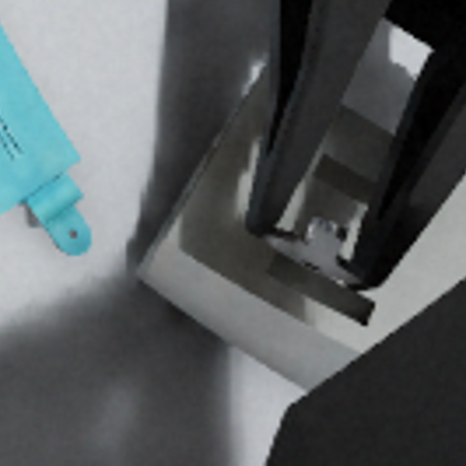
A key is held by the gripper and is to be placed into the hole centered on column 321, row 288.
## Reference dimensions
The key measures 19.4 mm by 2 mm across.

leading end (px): x=311, y=264
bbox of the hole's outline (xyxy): [266, 248, 376, 327]
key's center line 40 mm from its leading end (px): x=331, y=231
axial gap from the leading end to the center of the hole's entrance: 29.1 mm
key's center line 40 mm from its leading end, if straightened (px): x=375, y=194
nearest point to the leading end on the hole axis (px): x=360, y=251
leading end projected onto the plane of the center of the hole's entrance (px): x=277, y=300

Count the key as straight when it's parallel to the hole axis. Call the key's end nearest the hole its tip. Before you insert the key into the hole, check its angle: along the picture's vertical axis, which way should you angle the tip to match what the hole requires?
Down

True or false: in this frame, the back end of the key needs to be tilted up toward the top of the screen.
True

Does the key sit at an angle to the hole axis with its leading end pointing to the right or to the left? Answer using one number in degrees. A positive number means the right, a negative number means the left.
+5

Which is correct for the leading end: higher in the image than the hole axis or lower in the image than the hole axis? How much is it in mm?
lower, 8.4 mm

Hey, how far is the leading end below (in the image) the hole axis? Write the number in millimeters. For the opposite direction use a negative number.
+8.4

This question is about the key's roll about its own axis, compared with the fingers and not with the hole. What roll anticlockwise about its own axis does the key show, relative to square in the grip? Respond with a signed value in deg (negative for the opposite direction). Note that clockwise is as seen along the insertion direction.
+1
